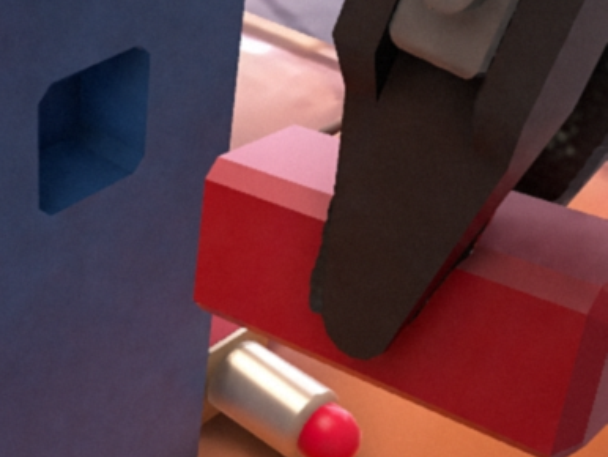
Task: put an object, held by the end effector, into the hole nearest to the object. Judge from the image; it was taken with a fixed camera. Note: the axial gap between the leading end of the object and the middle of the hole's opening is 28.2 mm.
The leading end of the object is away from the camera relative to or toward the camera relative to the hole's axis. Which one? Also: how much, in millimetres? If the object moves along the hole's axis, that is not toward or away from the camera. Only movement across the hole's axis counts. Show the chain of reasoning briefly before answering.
Leading end at x=248, y=216, hole at x=94, y=131
Gap along the axis ≈ 28.2 mm
Pushed straight in, it lands at x=92, y=131
Its miss has a component of 1.8 px toward the camera
Scale that way ≈ 4.35 px/mm
Offset = 1.8 / 4.35 = 0.4 mm
Final answer: 0.4 mm toward
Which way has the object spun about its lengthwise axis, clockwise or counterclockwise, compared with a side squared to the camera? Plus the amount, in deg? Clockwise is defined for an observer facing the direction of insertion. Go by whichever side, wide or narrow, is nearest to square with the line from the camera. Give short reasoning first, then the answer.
Across its leading end, its midline runs from x=240, y=289 to x=257, y=139
Square to the camera, that would run from x=219, y=292 to x=278, y=139
So it's rolled about 28° counterclockwise
Final answer: 28 deg counterclockwise
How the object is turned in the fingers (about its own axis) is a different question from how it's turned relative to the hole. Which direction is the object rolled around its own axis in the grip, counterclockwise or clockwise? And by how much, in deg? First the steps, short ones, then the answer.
Across its leading end, its midline runs from x=240, y=289 to x=257, y=139
Square in the fingers, that would run from x=234, y=291 to x=263, y=138
So it's rolled about 7° counterclockwise
Final answer: 7 deg counterclockwise
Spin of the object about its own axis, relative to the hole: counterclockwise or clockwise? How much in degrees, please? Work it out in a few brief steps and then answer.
Across its leading end, its midline runs from x=240, y=289 to x=257, y=139
Matched to the hole, that would run from x=247, y=284 to x=250, y=143
So it's rolled about 8° clockwise
Final answer: 8 deg clockwise
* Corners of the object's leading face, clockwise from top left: x=206, y=161, x=304, y=120, x=284, y=264, x=191, y=315
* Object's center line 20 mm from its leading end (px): x=393, y=270
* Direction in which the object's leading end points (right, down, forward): [-0.70, -0.32, 0.63]
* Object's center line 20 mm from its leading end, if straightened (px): x=383, y=289
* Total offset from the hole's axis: 0.5 mm
